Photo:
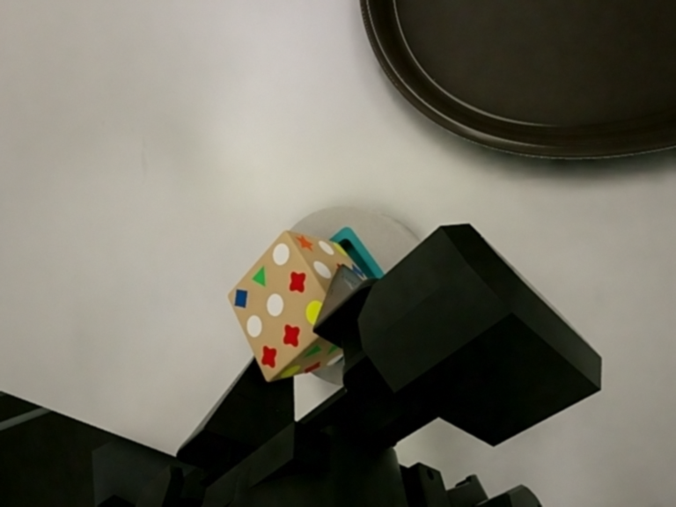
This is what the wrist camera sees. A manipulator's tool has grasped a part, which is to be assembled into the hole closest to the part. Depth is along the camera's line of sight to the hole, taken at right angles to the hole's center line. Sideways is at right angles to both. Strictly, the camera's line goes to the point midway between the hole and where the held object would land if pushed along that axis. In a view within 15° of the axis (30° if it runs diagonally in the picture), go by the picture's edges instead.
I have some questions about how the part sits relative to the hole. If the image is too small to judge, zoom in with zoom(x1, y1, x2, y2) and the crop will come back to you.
zoom(230, 200, 460, 430)
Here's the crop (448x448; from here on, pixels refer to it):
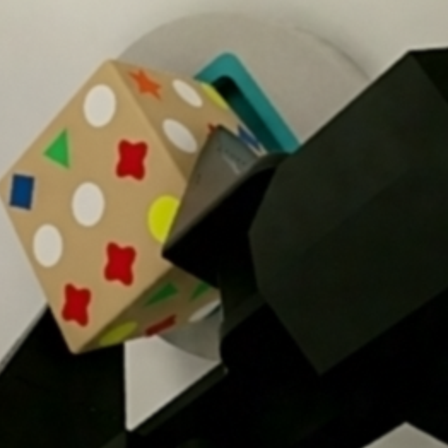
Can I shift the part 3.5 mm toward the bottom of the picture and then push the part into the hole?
No. That move goes the wrong way. Tilt the part's back end 10° toward the bottom of the picture and 3° to the near side, pivoting on its leading end. Roll it 8° clockwise, as seen from its back end. Shift the part 3.5 mm toward the top of the picture. Then push it straight in.
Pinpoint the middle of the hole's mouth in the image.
(212, 188)
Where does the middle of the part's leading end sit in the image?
(207, 201)
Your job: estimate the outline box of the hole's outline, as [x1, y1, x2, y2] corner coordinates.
[113, 67, 330, 305]
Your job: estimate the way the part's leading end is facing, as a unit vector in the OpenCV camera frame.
[0.55, 0.11, 0.83]
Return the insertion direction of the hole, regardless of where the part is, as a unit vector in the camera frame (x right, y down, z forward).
[0.45, -0.03, 0.89]
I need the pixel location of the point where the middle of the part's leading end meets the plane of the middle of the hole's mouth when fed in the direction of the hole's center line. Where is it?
(216, 197)
